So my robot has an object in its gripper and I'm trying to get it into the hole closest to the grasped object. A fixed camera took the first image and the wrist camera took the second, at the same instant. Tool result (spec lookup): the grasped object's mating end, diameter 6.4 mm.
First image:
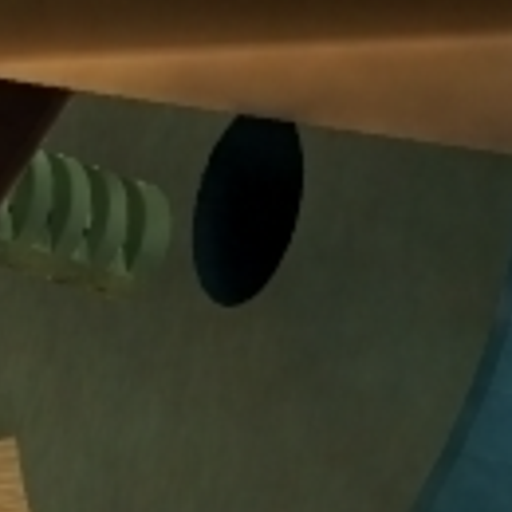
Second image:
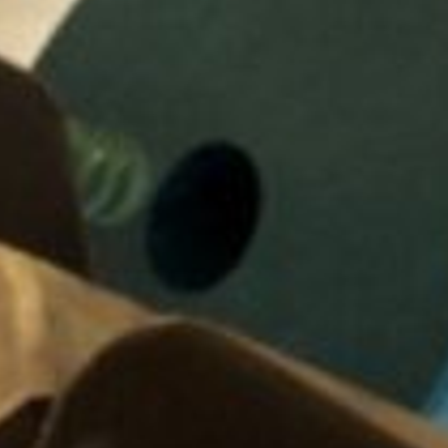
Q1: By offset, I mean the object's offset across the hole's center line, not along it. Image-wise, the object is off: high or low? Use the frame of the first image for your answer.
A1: Low

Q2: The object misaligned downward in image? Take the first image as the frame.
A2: Yes

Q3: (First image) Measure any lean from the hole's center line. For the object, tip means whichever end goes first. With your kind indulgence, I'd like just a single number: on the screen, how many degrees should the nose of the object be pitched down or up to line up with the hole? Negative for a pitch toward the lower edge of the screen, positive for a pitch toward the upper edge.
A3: +4°

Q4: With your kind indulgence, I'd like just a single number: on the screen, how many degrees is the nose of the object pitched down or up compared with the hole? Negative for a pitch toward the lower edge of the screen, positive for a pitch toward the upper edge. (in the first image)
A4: -4°

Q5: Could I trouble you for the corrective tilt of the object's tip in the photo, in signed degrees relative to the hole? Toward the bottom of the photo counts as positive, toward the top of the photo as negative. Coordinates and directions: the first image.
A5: -4°

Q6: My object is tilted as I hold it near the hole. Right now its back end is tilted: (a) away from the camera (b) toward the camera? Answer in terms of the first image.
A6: b
